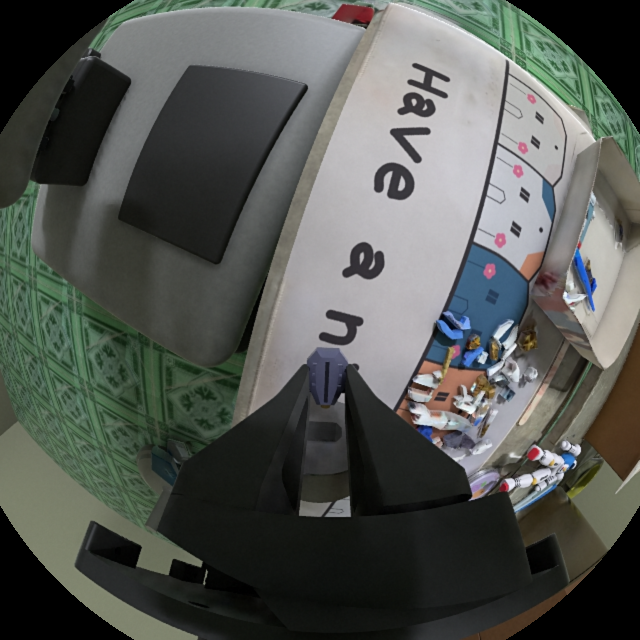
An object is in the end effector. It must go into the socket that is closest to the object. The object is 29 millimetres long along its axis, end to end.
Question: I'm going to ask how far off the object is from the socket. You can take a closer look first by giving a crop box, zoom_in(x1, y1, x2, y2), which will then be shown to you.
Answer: zoom_in(220, 310, 380, 470)
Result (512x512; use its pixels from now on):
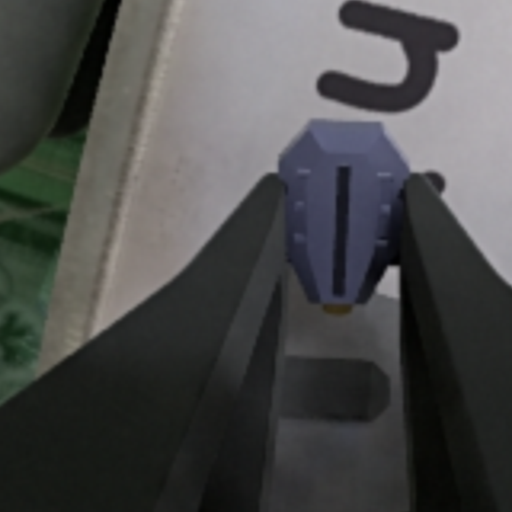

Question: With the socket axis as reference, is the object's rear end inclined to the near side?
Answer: No

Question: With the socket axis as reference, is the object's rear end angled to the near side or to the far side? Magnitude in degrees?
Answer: Far side, 5 degrees

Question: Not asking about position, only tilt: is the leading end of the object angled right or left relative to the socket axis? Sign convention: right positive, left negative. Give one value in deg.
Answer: 0

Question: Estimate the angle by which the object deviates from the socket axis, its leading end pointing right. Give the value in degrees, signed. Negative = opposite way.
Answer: 0

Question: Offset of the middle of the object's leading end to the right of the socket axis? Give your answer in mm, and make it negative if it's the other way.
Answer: 1.9
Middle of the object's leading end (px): (337, 306)
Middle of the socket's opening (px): (321, 387)
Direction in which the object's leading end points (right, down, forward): [-0.03, 0.97, 0.22]
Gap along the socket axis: 19.0 mm
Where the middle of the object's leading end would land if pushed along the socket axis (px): (332, 399)
